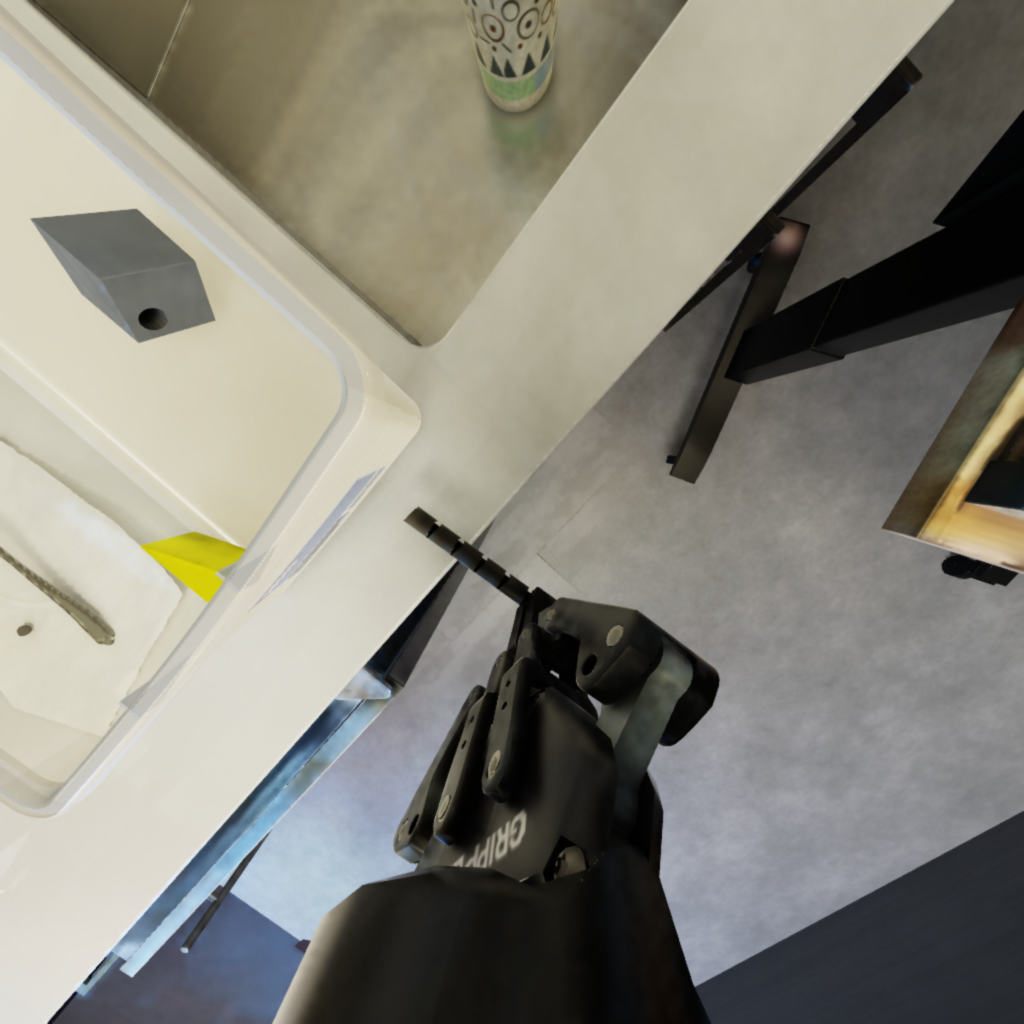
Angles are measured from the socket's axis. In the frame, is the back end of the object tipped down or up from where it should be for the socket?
up
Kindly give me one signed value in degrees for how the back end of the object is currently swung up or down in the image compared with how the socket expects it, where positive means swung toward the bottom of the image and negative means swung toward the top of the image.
-5°
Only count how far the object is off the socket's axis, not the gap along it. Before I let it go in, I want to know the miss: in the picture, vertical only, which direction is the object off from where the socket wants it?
Up
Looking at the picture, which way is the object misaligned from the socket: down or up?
Up
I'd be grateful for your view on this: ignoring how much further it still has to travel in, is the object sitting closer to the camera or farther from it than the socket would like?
farther
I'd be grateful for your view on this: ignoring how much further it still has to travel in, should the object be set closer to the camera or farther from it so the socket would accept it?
closer
